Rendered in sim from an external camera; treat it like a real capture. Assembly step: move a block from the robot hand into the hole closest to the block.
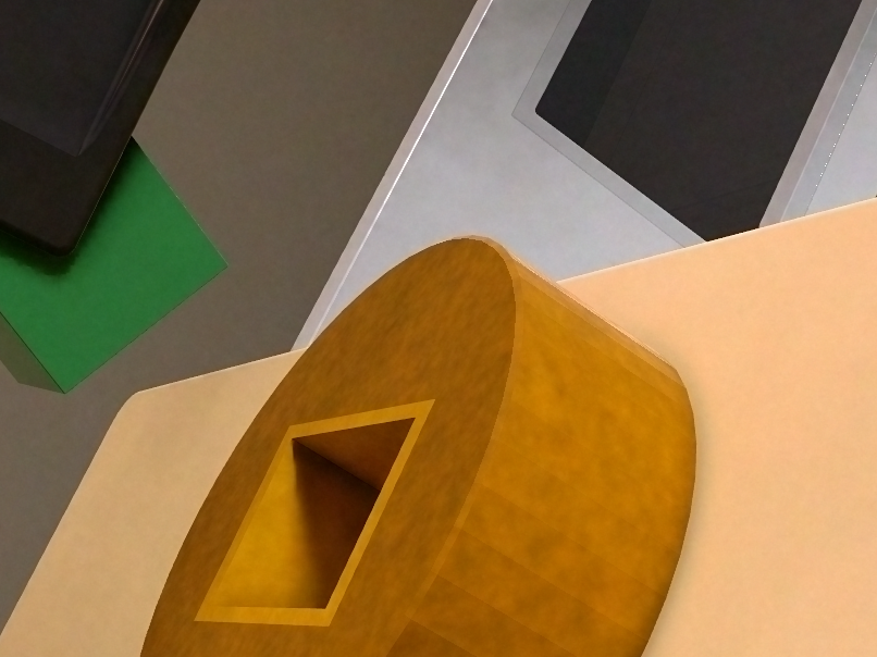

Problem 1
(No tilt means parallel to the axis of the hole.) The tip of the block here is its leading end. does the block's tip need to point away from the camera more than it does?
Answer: yes
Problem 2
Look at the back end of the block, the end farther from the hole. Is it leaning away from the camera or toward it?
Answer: Away
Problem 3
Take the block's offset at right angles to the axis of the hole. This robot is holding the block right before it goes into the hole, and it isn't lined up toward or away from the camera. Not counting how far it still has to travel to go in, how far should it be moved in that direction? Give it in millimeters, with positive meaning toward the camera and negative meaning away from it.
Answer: +8 mm
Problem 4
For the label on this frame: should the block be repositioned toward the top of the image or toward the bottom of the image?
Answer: Bottom
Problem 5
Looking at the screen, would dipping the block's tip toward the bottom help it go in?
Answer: No
